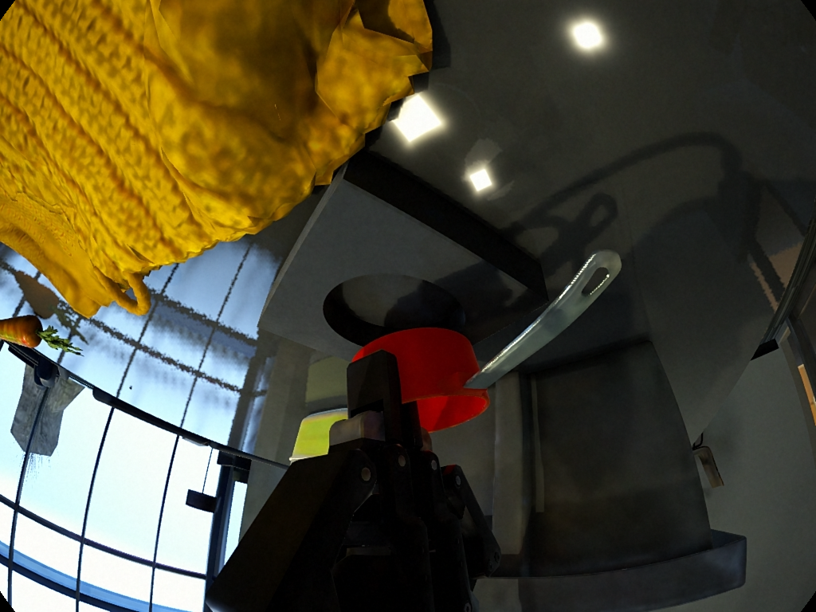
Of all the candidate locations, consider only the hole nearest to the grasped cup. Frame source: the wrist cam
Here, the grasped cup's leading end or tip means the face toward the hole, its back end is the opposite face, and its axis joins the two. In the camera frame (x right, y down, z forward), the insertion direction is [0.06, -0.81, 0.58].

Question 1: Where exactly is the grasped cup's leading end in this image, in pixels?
(411, 356)

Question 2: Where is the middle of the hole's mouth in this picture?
(393, 320)

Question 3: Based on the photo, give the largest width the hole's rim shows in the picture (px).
142 px

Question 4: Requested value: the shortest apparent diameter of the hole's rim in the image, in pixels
78 px

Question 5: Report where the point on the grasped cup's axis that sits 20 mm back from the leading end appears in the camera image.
(418, 394)

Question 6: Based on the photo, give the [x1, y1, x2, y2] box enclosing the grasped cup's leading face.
[351, 325, 469, 380]

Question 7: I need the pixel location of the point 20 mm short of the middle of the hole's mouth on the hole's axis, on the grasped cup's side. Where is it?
(389, 359)

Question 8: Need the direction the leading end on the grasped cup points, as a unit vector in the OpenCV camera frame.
[-0.16, -0.81, 0.56]

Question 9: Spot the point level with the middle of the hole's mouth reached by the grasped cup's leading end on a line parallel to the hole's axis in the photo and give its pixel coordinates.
(411, 344)

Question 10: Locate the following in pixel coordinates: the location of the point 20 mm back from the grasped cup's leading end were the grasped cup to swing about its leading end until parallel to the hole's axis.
(408, 394)

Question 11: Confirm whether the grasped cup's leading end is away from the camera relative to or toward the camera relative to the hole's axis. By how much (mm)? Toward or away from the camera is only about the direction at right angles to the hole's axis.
away, 21.0 mm

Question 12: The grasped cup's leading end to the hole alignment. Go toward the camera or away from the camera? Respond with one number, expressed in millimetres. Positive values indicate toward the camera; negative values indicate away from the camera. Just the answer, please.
+21.0

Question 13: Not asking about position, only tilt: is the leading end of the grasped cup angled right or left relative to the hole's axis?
left

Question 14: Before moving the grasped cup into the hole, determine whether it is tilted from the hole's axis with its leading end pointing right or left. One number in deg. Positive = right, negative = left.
-13

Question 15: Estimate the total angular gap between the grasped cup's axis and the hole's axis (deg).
13°

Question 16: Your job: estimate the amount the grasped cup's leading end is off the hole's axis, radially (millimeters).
23.2 mm
